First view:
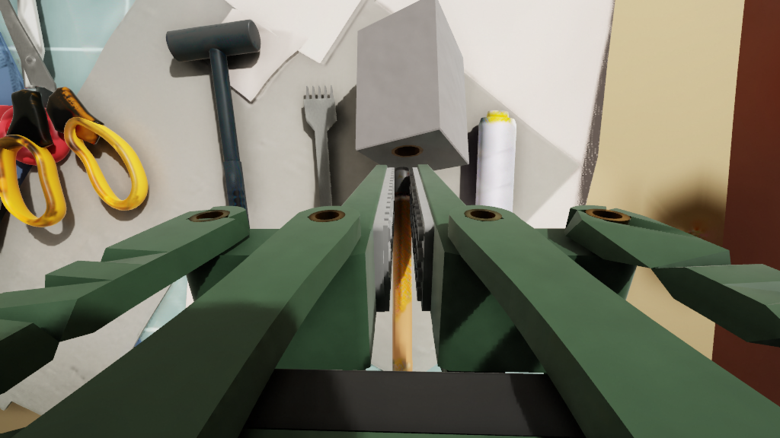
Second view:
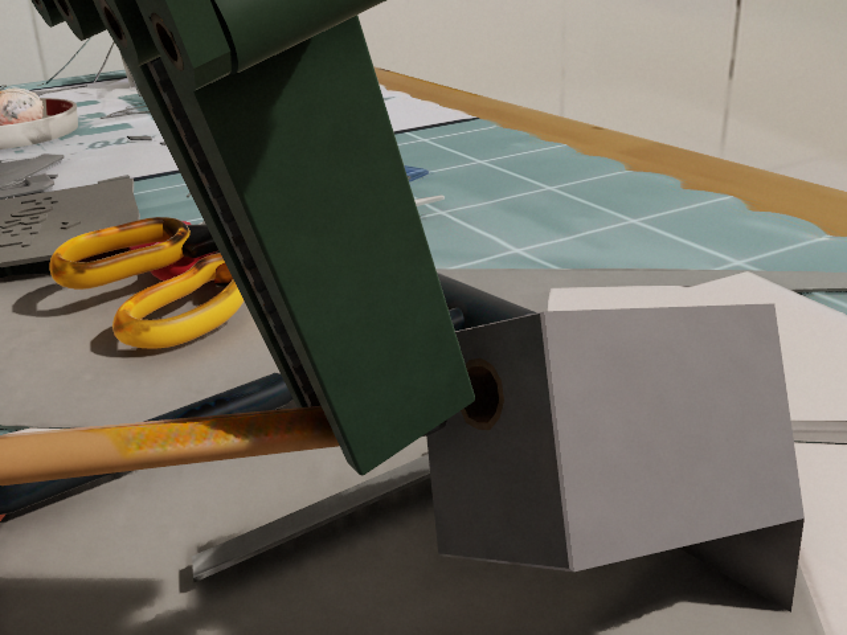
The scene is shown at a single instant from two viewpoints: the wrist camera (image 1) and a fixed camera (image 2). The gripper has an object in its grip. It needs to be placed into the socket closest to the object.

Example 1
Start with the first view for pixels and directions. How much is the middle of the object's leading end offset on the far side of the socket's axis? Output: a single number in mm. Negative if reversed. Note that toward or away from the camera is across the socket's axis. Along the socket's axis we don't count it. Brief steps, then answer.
The first view: leading end at (401, 169), socket at (407, 151)
The second view: leading end at (438, 414), socket at (479, 394)
Let g be the gap along the axis, d the offset away from the first view's camera, and s the offset to the right in the first view
s ≈ -2.5 mm
In the first view it looks 7.7 mm out along the axis: 0.92 g + 0.4 d = 7.7
In the second view it looks 2.9 mm across the axis (down is positive): 0.9 d + 0.43 s = 2.9
Solving: g = 6.4 mm, d = 4.4 mm
Answer: 4.4
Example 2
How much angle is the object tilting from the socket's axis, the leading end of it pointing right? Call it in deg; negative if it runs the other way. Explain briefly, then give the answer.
Leading end at (401, 169)
50 mm back along its center line: (402, 282)
If it were straight, that would be at (403, 282)
The difference has a component of 1.1 px left
At about 2.38 px/mm, that's 1.1 / 2.38 = 0.5 mm
Its tail end leans asin(0.5 / 50) = 1° that way, so its leading end points right
Answer: 1
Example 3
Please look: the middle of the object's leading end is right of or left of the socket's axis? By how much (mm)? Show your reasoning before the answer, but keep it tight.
Leading end at (401, 169), socket at (407, 151)
Gap along the axis ≈ 6.5 mm
Pushed straight in, it lands at (401, 155)
Its miss has a component of 5.5 px left
Scale that way ≈ 2.24 px/mm
Offset = 5.5 / 2.24 = 2.5 mm
Answer: left, 2.5 mm
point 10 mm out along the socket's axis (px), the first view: (407, 173)
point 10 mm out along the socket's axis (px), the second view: (432, 399)
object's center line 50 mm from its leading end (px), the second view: (162, 440)
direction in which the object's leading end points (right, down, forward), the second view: [0.84, -0.02, 0.54]
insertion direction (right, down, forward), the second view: [0.84, -0.03, 0.55]
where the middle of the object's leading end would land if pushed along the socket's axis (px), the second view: (467, 411)
